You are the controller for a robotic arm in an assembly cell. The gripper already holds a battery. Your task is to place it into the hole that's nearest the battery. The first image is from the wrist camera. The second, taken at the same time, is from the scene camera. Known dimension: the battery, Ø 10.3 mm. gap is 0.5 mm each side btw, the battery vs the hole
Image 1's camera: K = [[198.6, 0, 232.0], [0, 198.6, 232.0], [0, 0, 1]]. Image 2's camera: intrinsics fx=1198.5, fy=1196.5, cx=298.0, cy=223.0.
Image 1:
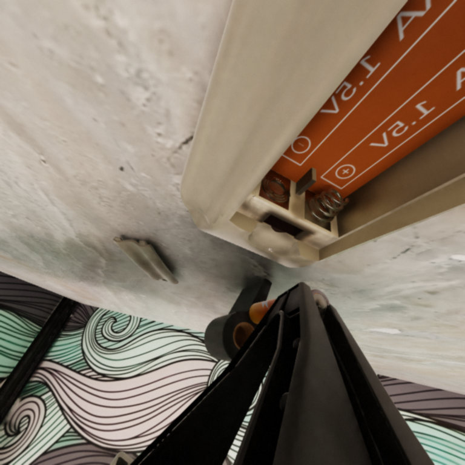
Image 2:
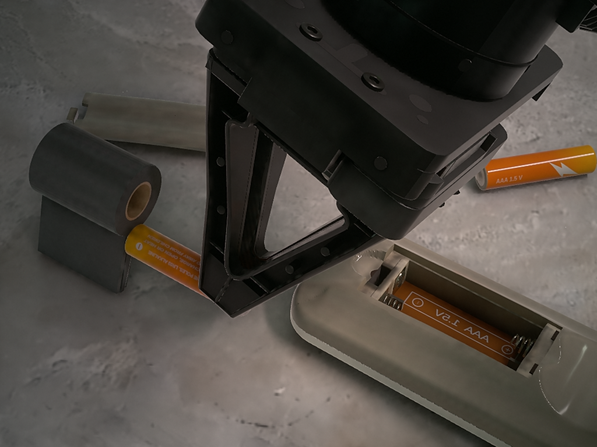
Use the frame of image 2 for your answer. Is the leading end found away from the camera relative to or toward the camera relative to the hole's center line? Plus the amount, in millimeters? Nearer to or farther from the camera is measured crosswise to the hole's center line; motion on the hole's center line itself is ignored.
Away, 7.0 mm
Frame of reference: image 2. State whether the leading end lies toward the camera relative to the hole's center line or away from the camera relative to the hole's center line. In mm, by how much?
Away, 7.0 mm
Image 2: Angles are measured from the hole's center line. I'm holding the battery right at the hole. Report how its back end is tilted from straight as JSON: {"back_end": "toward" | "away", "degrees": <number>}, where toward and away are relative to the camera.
{"back_end": "toward", "degrees": 2}
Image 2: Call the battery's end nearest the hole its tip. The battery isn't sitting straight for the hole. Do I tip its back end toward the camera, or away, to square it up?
Away
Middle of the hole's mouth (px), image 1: (244, 336)
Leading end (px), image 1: (257, 313)
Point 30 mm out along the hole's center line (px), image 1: (279, 334)
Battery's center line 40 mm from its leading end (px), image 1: (313, 305)
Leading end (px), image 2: (133, 238)
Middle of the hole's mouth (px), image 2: (138, 201)
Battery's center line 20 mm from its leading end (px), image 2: (186, 266)
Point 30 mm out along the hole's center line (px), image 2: (221, 243)
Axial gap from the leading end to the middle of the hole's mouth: 1.0 mm
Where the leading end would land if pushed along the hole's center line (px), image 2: (131, 236)
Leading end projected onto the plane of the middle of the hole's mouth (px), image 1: (256, 313)
